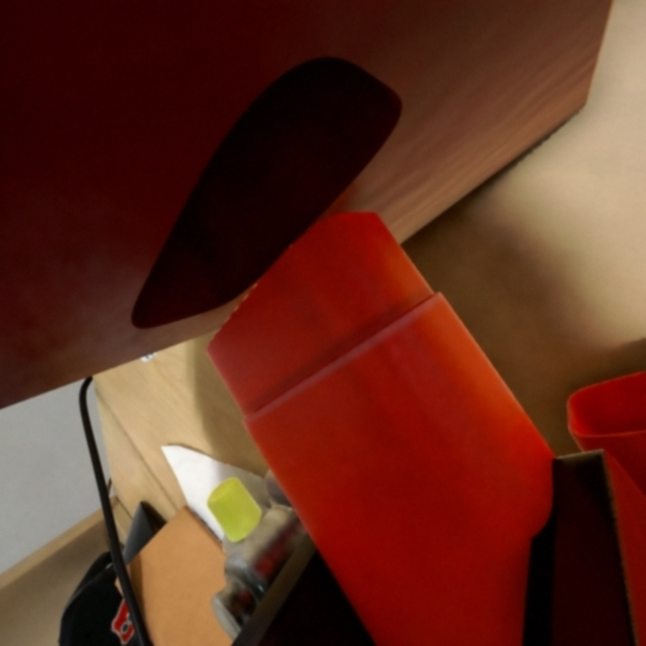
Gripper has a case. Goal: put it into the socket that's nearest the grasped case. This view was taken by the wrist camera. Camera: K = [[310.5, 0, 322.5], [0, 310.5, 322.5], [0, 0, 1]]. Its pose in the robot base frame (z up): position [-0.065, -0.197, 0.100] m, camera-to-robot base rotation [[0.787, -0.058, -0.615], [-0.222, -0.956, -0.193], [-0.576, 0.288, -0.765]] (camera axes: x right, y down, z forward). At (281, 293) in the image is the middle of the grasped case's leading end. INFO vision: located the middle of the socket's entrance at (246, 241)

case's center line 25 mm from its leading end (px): (361, 417)
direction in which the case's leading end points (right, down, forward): [-0.54, -0.83, 0.12]
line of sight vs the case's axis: 75 degrees
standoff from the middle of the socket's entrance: 4 mm
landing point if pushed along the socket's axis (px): (269, 273)
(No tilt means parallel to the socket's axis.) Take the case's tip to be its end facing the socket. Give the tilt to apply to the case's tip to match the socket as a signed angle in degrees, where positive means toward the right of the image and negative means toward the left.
+2°
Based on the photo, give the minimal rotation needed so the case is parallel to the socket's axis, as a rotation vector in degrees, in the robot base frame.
[1, 0, -4]
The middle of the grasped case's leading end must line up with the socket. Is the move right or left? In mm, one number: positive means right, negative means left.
-1
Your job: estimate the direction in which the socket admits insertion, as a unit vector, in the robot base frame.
[-0.39, 0.92, 0.00]
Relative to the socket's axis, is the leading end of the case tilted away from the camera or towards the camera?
away
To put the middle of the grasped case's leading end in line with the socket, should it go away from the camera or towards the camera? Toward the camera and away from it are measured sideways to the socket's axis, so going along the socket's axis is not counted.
towards
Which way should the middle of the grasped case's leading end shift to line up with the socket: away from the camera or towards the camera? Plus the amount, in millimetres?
17 mm towards
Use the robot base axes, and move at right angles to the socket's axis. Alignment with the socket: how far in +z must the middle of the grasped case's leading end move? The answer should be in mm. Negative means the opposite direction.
12
